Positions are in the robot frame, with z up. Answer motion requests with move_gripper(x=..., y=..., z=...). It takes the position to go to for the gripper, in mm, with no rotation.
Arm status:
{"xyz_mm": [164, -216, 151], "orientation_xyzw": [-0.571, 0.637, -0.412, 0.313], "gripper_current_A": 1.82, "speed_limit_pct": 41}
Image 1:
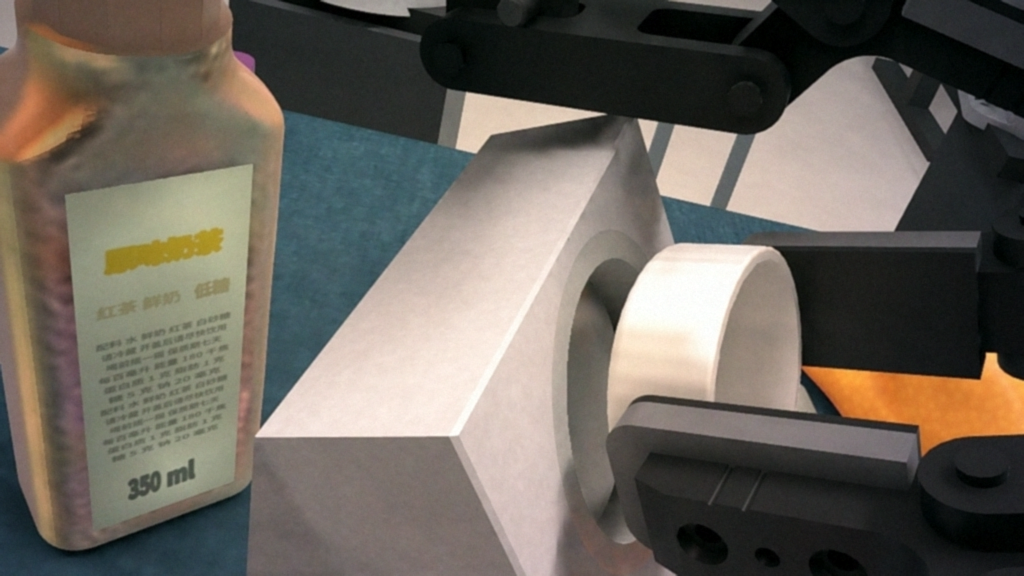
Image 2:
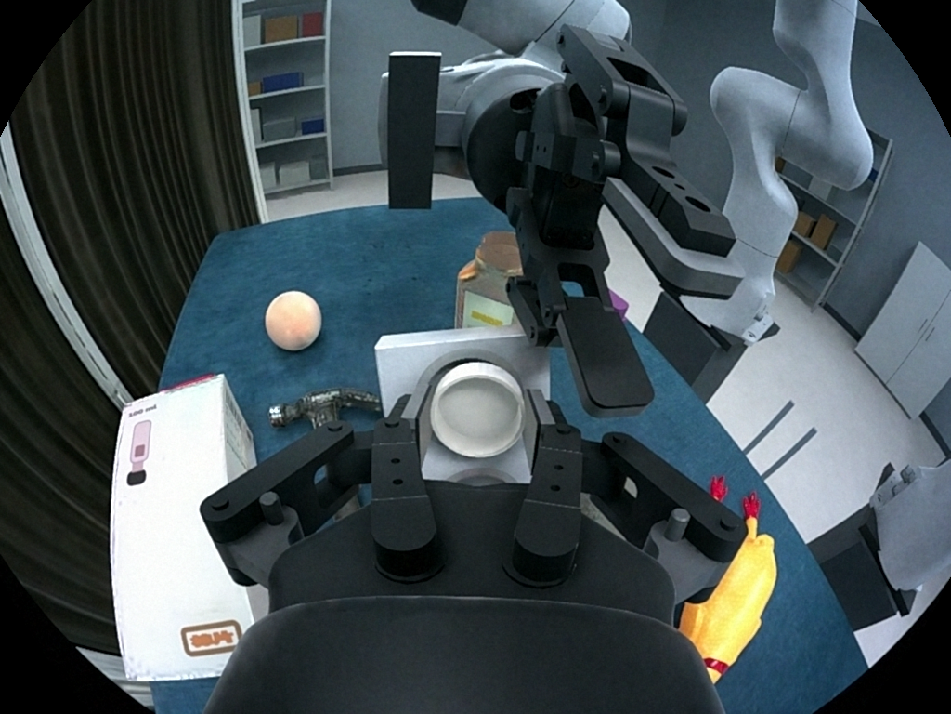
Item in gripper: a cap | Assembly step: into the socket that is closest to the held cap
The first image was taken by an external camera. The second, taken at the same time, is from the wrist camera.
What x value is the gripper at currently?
164 mm

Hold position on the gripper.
move_gripper(x=164, y=-216, z=151)
